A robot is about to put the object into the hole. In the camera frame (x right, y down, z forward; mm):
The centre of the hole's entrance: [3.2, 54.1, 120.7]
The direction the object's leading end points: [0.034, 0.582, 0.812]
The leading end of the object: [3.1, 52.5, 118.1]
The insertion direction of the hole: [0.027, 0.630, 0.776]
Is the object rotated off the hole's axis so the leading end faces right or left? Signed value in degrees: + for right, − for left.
0.4

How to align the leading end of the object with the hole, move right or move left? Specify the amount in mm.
0 mm

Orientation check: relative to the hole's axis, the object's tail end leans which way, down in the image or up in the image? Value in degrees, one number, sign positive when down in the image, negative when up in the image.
3.4

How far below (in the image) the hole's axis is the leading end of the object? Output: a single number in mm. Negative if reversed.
0
